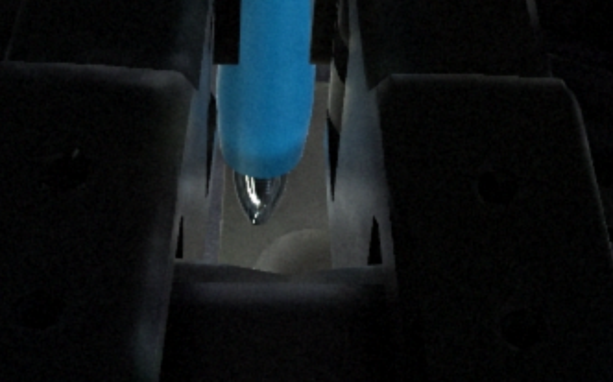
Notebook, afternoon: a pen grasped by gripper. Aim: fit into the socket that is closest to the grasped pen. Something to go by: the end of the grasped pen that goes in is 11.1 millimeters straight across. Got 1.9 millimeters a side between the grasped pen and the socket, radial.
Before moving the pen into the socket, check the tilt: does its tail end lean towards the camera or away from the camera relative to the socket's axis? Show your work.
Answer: Leading end at [258, 216]
30 mm back along its center line: [267, 37]
If it were straight, that would be at [261, 59]
The difference has a component of 22.7 px away from the camera
At about 6.98 px/mm, that's 22.7 / 6.98 = 3.3 mm
Its tail end leans asin(3.3 / 30) = 6° that way, so its leading end points towards the camera
So: away

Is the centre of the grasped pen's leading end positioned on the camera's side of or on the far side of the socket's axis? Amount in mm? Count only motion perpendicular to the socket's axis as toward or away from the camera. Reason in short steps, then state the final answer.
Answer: Leading end at [258, 216], socket at [312, 280]
Gap along the axis ≈ 5.9 mm
Pushed straight in, it lands at [257, 243]
Its miss has a component of 35.1 px away from the camera
Scale that way ≈ 6.9 px/mm
Offset = 35.1 / 6.9 = 5.1 mm
So: far side, 5.1 mm

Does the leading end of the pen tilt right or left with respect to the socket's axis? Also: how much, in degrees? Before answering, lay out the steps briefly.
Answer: Leading end at [258, 216]
30 mm back along its center line: [267, 37]
If it were straight, that would be at [261, 59]
The difference has a component of 4.0 px right
At about 9.15 px/mm, that's 4.0 / 9.15 = 0.4 mm
Its tail end leans asin(0.4 / 30) = 1° that way, so its leading end points left
So: left, 1°

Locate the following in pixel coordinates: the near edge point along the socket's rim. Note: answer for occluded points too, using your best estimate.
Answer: [311, 334]

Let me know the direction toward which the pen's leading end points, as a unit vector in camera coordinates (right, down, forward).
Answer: [-0.08, 0.76, 0.64]
